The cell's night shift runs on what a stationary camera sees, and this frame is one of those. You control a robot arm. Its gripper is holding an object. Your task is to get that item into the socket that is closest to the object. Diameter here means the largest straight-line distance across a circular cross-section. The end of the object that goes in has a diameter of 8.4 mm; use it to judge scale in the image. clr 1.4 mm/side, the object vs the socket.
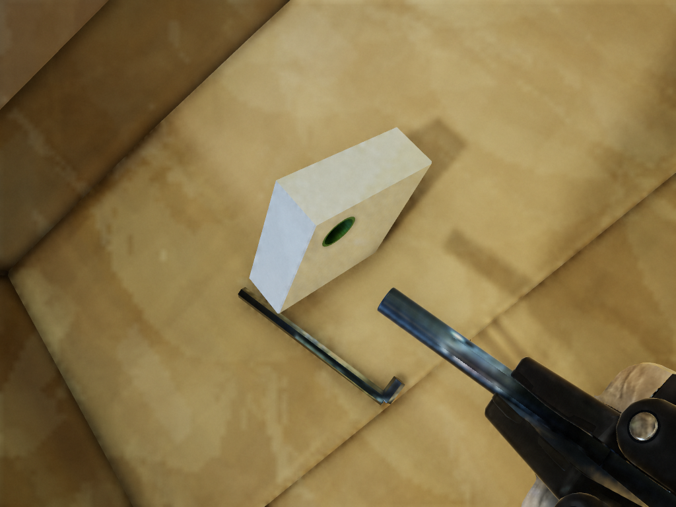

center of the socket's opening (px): [338, 231]
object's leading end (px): [384, 298]
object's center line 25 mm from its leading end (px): [458, 351]
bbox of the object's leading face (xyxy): [376, 286, 393, 310]
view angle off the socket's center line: 73°
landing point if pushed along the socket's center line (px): [331, 237]

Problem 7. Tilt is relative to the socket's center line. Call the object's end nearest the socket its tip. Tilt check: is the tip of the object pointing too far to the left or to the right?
left

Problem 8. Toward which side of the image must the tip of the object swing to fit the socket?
Right
